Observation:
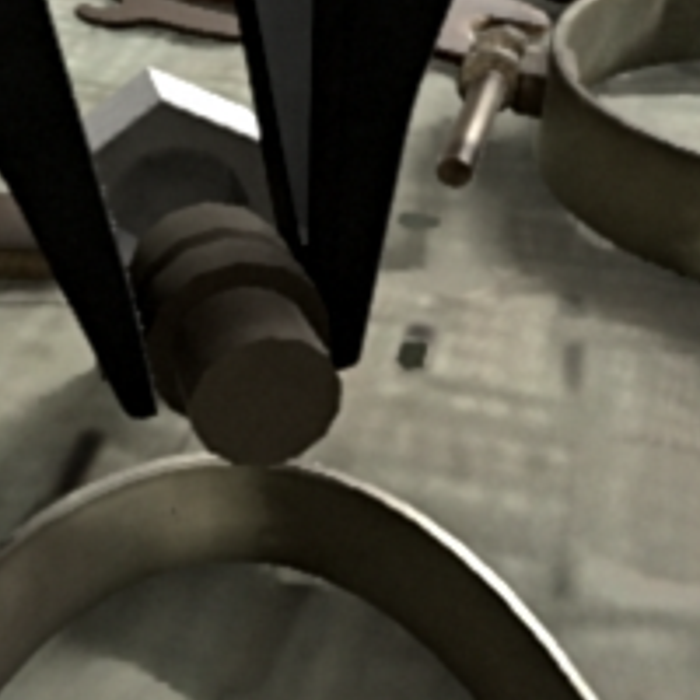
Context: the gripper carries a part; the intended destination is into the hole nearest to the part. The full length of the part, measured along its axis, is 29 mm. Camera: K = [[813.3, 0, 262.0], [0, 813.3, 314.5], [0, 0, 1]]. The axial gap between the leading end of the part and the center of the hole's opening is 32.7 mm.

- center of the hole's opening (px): (178, 218)
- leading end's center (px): (209, 280)
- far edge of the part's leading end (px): (234, 346)
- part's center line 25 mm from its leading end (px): (254, 385)
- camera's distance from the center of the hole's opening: 13.8 cm
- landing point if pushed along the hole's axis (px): (175, 194)

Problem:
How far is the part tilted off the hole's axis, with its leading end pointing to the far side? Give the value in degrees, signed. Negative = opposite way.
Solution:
-1

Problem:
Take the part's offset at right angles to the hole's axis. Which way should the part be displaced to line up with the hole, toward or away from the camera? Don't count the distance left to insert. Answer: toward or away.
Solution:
away

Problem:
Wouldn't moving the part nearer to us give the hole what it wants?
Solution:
No

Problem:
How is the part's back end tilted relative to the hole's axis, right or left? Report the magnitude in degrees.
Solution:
right, 1°
